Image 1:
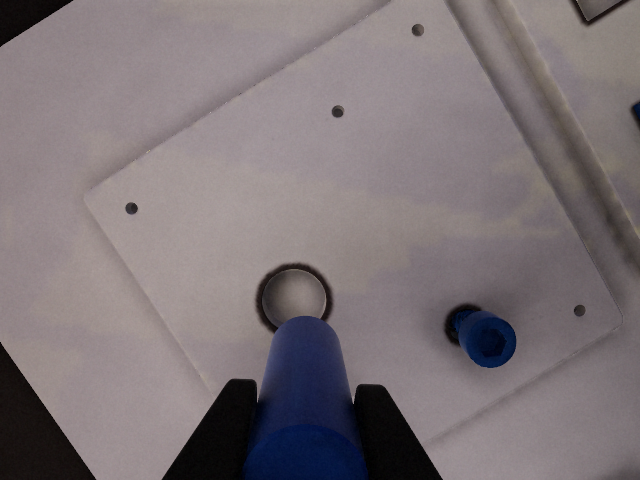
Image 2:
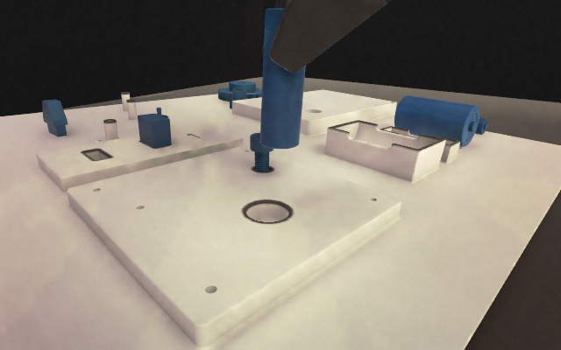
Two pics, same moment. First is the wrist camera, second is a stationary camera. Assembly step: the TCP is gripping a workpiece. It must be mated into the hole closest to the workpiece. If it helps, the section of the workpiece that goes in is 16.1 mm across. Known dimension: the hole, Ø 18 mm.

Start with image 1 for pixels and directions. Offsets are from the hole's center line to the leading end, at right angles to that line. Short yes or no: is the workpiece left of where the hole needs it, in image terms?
No
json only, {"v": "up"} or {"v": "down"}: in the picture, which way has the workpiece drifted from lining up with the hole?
{"v": "down"}
